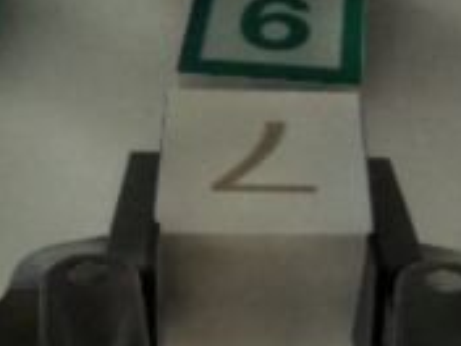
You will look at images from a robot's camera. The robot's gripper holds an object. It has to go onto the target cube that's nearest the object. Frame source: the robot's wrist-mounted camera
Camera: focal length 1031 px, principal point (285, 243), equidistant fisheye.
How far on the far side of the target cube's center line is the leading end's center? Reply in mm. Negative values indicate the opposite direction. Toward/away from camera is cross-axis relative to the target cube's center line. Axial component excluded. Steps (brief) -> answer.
Leading end at (261, 159), target cube at (265, 146)
Gap along the axis ≈ 5.7 mm
Pushed straight on, it lands at (264, 135)
Its miss has a component of 10.2 px to the near side
Scale that way ≈ 4.27 px/mm
Offset = 10.2 / 4.27 = 2.4 mm
So: -2.4

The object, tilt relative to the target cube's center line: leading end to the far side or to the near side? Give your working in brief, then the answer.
Leading end at (261, 159)
30 mm back along its center line: (261, 303)
If it were straight, that would be at (242, 305)
The difference has a component of 4.1 px to the near side
At about 4.16 px/mm, that's 4.1 / 4.16 = 1.0 mm
Its rear end leans asin(1.0 / 30) = 2° that way, so its leading end points to the far side
So: Far side

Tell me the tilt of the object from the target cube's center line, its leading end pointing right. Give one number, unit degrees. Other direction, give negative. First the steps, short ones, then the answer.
Leading end at (261, 159)
30 mm back along its center line: (261, 303)
If it were straight, that would be at (242, 305)
The difference has a component of 18.5 px right
At about 6.94 px/mm, that's 18.5 / 6.94 = 2.7 mm
Its rear end leans asin(2.7 / 30) = 5° that way, so its leading end points left
So: -5

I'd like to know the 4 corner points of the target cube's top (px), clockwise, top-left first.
(173, 71), (362, 84), (348, 213), (180, 200)

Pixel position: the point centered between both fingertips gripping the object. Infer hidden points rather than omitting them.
(259, 209)

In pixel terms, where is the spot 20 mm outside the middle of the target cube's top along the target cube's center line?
(254, 235)

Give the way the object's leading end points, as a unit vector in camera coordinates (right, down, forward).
[-0.02, -0.74, 0.67]

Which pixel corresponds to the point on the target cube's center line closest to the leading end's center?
(262, 170)
